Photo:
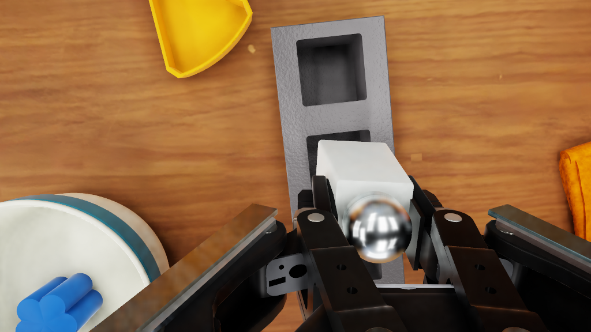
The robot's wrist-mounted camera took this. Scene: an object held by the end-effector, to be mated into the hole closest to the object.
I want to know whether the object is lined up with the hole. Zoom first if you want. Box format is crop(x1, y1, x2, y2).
crop(250, 70, 420, 240)
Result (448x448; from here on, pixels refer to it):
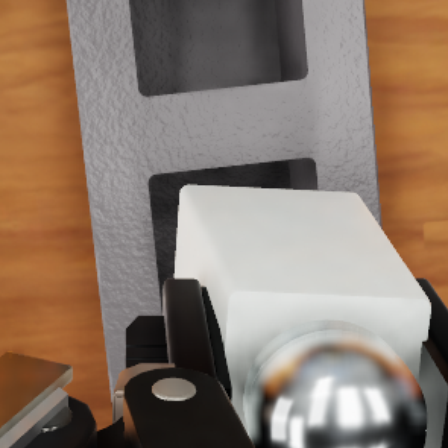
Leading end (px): [262, 274]
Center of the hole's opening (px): [239, 249]
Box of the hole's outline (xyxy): [147, 156, 329, 340]
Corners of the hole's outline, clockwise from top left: [147, 175], [315, 156], [329, 322], [164, 340]
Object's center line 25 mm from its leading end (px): [282, 313]
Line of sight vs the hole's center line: 10°

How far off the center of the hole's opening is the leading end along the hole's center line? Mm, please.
Unclear when looking along the axis: about 0 to 22 mm. A side view would settle it.
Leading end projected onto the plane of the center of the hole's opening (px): [249, 262]
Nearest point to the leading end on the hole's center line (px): [251, 260]

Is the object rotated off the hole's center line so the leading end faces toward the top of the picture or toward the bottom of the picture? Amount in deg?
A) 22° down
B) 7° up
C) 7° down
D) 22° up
B

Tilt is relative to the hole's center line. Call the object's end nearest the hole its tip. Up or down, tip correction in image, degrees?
Down 7°

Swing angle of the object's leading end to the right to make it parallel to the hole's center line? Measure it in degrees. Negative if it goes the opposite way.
-1

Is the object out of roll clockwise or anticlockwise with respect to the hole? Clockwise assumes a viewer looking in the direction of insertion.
Clockwise

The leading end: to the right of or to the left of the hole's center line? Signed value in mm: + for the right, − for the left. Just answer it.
2.3

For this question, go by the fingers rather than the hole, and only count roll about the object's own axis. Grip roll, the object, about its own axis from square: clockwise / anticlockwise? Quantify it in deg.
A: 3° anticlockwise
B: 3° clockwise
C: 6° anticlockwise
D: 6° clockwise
B

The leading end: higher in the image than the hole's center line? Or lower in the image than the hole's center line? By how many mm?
2.8 mm lower
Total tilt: 8°
